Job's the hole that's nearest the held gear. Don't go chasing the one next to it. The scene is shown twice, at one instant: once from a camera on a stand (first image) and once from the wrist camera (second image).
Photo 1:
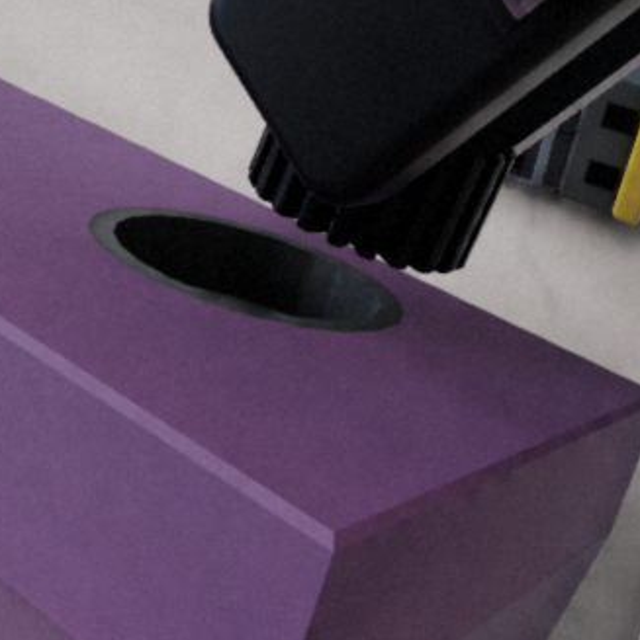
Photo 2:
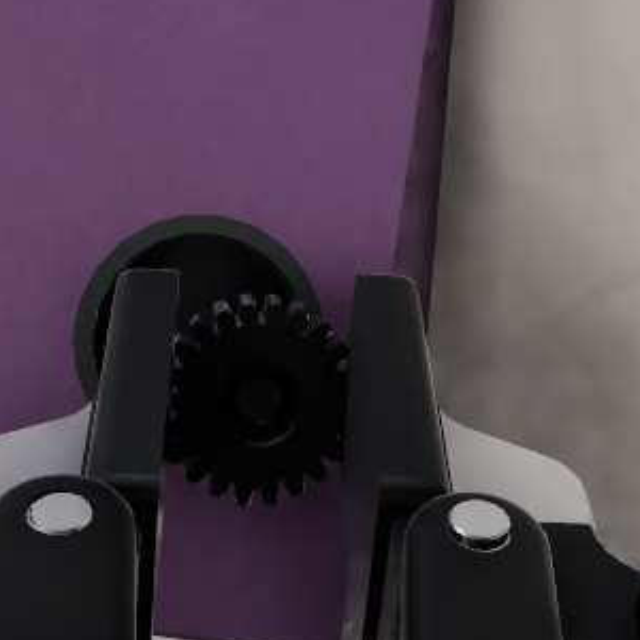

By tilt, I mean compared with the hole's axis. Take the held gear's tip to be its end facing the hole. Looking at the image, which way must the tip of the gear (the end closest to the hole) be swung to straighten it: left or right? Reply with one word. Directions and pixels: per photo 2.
left
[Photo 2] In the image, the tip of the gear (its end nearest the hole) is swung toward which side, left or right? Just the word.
right
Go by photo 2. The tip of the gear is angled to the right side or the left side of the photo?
It is angled to the right side.
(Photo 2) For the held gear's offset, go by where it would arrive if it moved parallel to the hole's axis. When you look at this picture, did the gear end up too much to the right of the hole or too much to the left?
right
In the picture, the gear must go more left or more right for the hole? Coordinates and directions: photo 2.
More left
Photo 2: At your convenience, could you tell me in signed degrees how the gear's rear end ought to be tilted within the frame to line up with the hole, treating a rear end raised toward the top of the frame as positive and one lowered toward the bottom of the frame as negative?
+7°
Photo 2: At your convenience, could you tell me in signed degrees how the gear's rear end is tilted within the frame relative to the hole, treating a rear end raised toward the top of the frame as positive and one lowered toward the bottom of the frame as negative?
-7°
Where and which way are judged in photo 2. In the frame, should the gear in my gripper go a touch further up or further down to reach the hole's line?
up
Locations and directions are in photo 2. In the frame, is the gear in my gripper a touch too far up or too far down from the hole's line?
down
